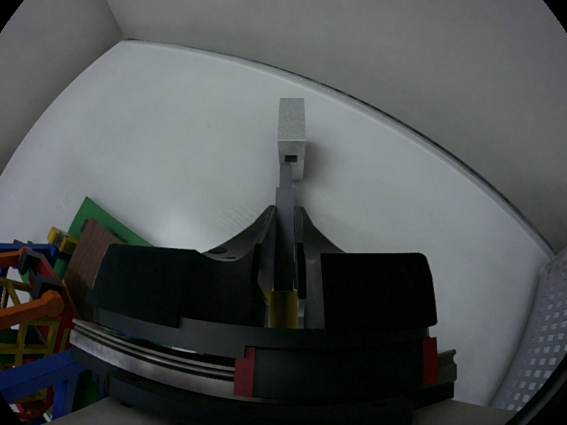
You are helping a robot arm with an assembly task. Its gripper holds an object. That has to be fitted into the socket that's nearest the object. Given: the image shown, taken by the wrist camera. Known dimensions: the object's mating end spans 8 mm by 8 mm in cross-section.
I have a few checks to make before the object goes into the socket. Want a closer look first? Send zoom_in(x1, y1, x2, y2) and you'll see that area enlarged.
zoom_in(220, 130, 320, 230)
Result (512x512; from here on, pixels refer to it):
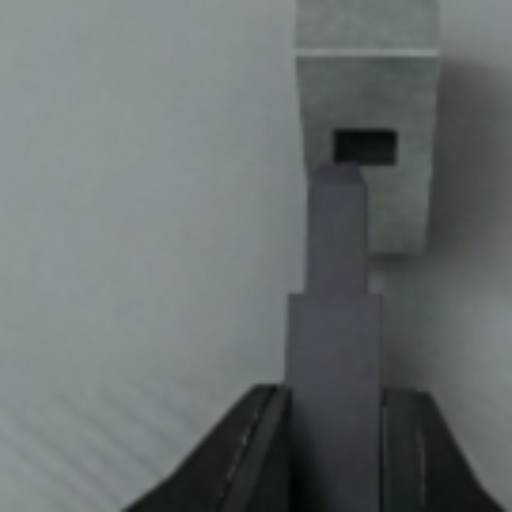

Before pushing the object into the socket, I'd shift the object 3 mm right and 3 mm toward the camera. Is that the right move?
Not yet. Tilt the object's back end 8° toward the camera, pivoting on its leading end. Then make that move, and slide it straight in.

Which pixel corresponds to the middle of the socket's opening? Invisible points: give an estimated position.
(364, 148)

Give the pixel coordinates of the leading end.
(339, 170)

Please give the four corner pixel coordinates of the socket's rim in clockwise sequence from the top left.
(330, 128), (398, 129), (397, 166), (332, 165)

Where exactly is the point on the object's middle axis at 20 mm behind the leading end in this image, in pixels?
(337, 307)

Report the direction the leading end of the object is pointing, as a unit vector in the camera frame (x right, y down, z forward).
[0.02, -0.97, 0.24]

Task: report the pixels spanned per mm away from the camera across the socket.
4.2

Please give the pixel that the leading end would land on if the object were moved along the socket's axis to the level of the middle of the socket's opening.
(339, 159)

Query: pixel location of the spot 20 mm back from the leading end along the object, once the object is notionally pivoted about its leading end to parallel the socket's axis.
(335, 299)
